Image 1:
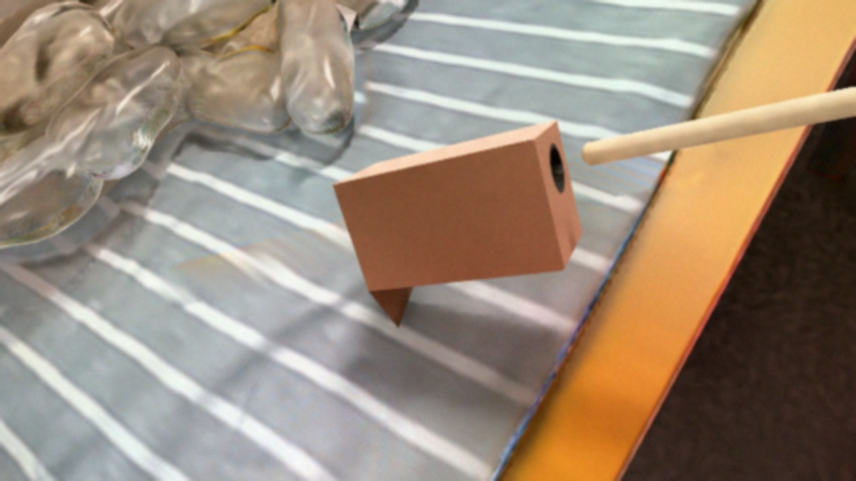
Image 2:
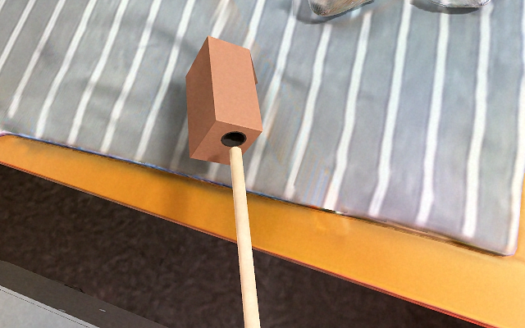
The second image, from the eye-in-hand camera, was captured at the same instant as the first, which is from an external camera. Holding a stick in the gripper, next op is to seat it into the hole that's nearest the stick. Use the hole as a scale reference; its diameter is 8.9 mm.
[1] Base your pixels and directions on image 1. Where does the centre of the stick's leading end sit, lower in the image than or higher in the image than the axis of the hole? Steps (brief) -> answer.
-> Leading end at [583, 155], hole at [557, 168]
Gap along the axis ≈ 5.8 mm
Pushed straight in, it lands at [554, 161]
Its miss has a component of 7.5 px toward the top of the picture
Scale that way ≈ 4.91 px/mm
Offset = 7.5 / 4.91 = 1.5 mm
Answer: higher
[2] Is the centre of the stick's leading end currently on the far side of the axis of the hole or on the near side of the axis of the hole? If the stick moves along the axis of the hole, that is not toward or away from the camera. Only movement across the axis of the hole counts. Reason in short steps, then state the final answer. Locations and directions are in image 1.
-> Image 1: leading end at [583, 155], hole at [557, 168]
Image 2: leading end at [235, 148], hole at [233, 139]
Let g be the gap along the axis, d the offset away from image 1's camera, and s the offset downward in image 1
s ≈ -1.5 mm
In image 1 it looks 5.3 mm out along the axis: 0.97 g + 0.25 d = 5.3
In image 2 it looks 0.1 mm across the axis (right is positive): 0.75 d - 0.66 s = 0.1
Solving: g = 5.8 mm, d = -1.2 mm
Answer: near side
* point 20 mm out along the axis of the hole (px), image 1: [661, 147]
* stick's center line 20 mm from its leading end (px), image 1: [694, 133]
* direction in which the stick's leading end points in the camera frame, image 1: [-0.86, 0.12, 0.50]
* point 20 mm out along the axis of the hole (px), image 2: [238, 182]
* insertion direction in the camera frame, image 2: [-0.13, -0.83, 0.54]
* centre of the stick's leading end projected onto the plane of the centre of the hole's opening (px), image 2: [233, 136]
